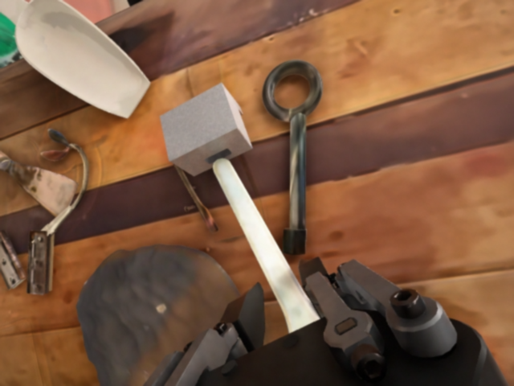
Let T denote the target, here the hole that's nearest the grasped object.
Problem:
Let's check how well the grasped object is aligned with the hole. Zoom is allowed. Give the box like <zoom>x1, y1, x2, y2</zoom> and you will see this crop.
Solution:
<zoom>160, 100, 280, 220</zoom>
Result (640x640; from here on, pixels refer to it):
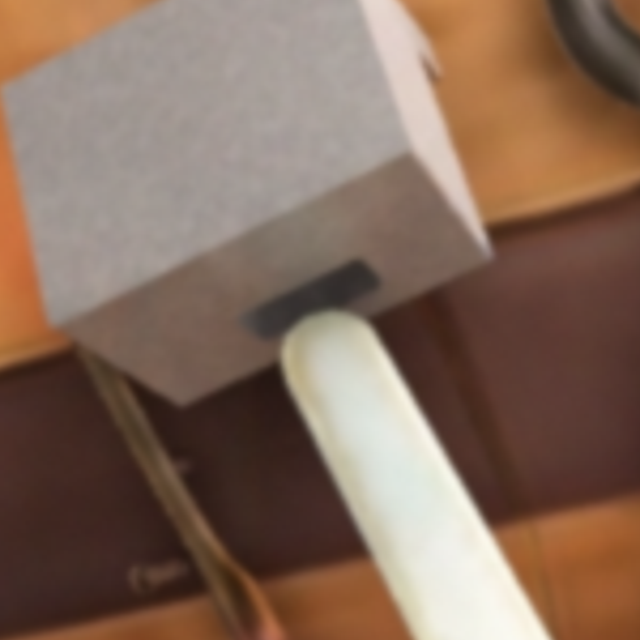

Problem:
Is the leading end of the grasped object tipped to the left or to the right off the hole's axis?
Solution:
left

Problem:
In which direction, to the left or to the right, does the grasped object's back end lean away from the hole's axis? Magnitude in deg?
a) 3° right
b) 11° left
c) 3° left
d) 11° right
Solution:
d

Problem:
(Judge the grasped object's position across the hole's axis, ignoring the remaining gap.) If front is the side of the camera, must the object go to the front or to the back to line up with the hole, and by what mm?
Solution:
To the back, 2.2 mm.

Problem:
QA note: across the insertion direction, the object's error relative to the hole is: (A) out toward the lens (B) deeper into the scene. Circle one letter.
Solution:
A

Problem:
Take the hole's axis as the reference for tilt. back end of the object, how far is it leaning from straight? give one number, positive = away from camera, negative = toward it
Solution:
+9°

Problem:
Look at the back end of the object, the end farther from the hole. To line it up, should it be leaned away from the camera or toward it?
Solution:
Toward it

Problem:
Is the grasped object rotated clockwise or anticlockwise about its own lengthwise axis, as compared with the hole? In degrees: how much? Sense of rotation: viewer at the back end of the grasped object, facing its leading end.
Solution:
19° clockwise

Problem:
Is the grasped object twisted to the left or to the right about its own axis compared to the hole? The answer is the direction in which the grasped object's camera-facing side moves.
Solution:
right
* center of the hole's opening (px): (310, 301)
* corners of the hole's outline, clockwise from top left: (232, 318), (360, 256), (386, 284), (264, 343)
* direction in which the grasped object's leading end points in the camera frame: [-0.48, -0.85, 0.20]
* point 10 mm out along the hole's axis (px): (327, 359)
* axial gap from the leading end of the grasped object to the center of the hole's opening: 4.3 mm
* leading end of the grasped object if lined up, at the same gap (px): (317, 326)
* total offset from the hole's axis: 2.4 mm
